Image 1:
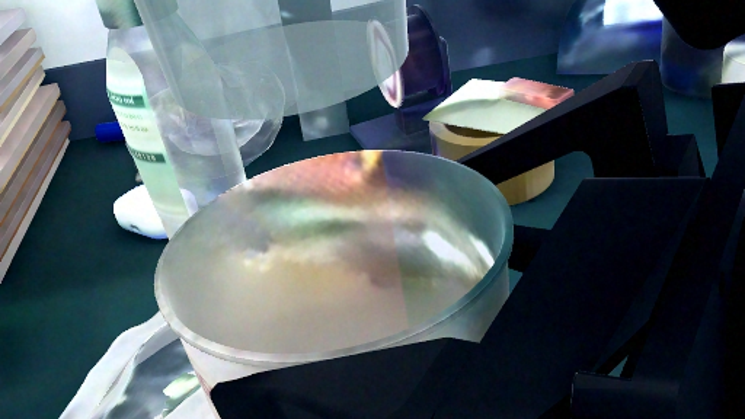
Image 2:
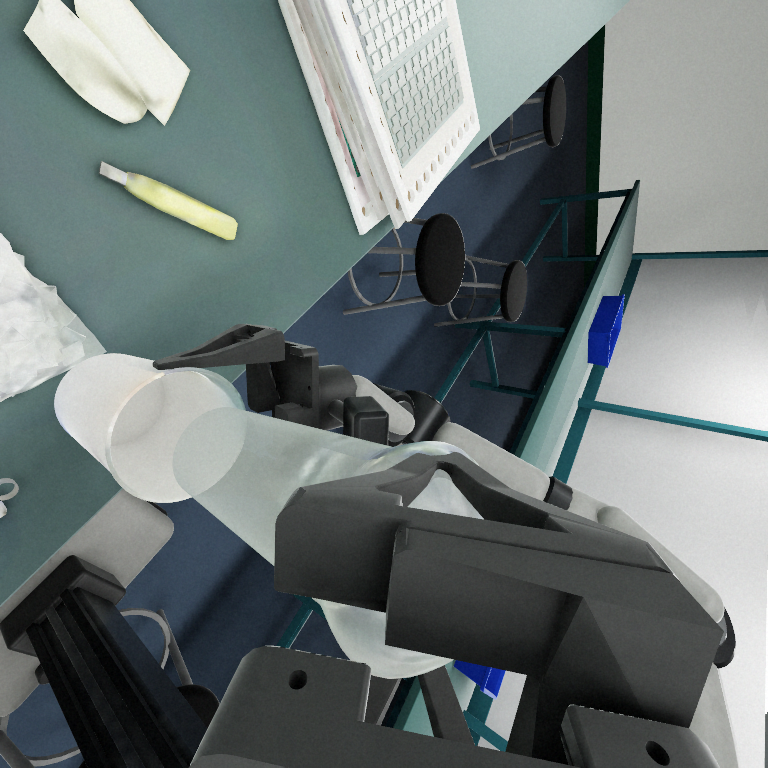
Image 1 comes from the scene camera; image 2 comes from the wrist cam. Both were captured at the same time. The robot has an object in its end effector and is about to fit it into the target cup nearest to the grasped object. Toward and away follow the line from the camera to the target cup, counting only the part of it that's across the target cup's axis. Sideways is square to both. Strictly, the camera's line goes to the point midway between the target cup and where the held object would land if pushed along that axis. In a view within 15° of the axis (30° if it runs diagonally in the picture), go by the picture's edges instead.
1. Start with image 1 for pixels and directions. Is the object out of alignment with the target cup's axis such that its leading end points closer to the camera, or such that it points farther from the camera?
farther
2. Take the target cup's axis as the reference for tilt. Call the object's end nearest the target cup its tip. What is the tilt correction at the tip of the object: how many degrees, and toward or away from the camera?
2° toward the camera
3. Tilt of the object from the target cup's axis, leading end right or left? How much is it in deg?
left, 1°
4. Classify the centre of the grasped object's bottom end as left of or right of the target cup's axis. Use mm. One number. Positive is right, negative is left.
-1
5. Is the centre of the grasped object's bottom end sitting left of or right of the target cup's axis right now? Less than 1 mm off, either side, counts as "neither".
neither
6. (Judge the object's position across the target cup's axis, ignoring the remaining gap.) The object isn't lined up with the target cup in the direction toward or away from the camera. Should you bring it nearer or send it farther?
Nearer
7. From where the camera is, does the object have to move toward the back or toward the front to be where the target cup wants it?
front
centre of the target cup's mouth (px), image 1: (332, 234)
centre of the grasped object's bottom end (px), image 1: (290, 64)
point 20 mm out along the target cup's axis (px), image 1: (315, 163)
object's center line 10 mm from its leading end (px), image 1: (280, 19)
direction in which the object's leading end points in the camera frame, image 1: [0.15, 0.82, 0.55]
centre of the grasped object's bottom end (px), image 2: (219, 451)
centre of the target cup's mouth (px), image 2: (186, 435)
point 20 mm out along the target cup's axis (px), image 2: (202, 443)
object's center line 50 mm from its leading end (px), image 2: (277, 480)
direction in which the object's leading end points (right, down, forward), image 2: [-0.81, -0.18, 0.56]
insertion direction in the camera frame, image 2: [-0.79, -0.17, 0.58]
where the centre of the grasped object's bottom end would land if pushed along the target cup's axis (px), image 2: (182, 433)
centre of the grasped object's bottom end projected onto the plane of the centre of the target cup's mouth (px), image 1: (328, 228)
